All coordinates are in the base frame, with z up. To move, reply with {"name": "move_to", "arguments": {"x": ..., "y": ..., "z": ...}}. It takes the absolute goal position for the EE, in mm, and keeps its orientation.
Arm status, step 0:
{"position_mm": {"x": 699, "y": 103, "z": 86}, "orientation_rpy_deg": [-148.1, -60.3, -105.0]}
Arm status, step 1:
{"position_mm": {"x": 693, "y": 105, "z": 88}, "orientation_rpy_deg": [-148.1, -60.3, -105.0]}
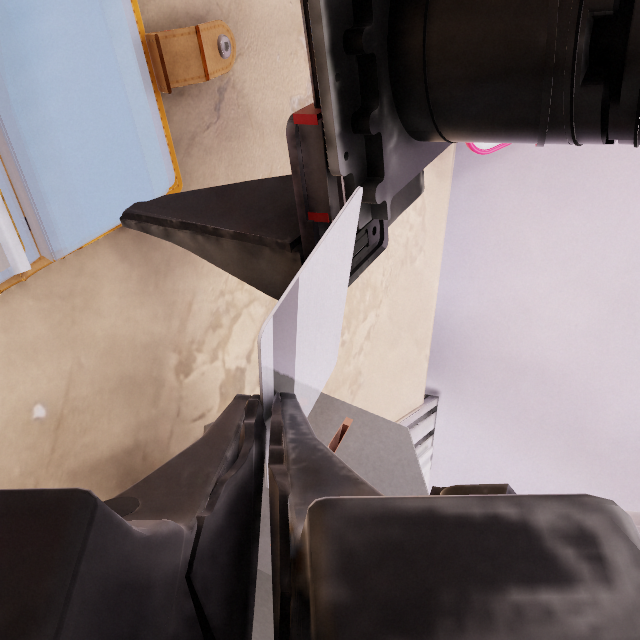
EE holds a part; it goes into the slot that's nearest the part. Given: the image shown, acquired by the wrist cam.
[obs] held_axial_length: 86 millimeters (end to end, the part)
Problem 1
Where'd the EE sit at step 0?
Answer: {"x": 699, "y": 103, "z": 86}
